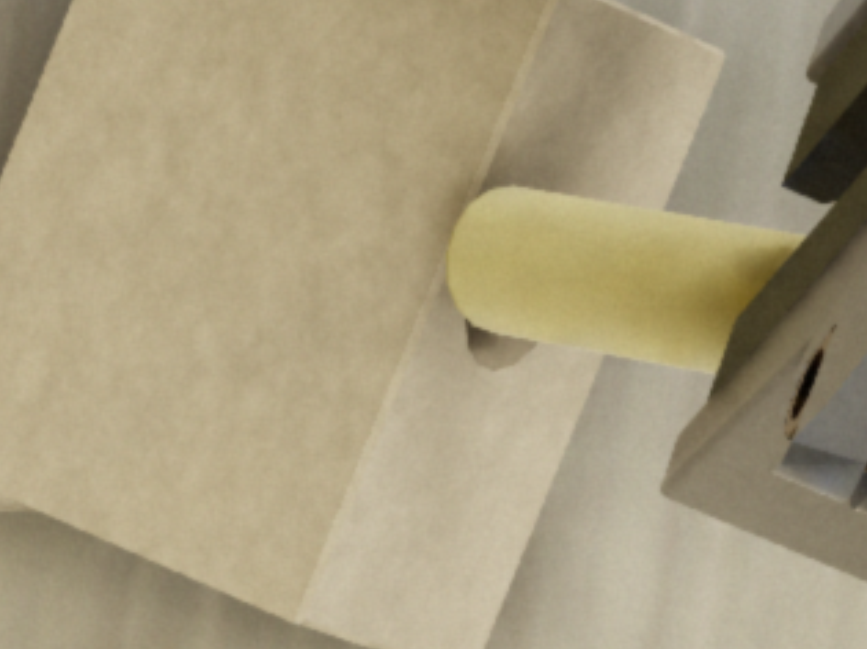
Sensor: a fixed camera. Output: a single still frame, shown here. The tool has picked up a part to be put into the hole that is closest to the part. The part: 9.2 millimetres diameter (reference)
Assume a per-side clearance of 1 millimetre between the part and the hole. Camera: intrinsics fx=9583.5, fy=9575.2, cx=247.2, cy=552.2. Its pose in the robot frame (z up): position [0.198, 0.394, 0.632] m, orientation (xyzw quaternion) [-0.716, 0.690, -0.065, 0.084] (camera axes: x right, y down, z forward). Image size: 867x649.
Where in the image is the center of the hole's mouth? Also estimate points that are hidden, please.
(519, 287)

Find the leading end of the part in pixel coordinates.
(498, 258)

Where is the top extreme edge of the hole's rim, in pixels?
(552, 205)

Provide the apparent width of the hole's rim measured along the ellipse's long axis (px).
174

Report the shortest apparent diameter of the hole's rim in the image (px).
88

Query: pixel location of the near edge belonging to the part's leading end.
(444, 240)

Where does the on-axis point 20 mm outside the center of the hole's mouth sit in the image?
(772, 391)

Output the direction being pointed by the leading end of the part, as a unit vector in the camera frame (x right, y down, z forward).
[-0.62, -0.14, 0.77]

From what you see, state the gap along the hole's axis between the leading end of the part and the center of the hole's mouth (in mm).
2.6

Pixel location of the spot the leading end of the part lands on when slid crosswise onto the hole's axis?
(551, 300)

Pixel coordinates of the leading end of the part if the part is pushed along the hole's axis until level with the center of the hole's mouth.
(466, 245)

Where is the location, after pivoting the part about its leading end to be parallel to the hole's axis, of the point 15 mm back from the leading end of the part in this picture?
(689, 336)

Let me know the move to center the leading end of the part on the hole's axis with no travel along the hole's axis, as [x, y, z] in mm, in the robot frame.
[-0.9, -3.4, -7.4]

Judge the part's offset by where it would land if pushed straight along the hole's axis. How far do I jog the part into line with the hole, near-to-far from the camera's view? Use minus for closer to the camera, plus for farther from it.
+8.1 mm

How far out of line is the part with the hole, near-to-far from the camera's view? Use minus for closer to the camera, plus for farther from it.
-8.1 mm

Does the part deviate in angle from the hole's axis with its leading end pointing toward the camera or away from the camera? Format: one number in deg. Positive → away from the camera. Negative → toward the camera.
19

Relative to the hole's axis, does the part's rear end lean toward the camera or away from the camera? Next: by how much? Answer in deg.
19 degrees toward

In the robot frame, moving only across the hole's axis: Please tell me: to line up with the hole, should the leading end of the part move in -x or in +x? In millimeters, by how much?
0.9 mm -x

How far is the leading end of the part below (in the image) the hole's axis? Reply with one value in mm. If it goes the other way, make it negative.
-1.2

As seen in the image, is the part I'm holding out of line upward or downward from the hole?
upward

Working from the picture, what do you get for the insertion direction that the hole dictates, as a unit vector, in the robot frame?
[0.41, 0.81, -0.42]

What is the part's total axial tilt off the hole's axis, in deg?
21
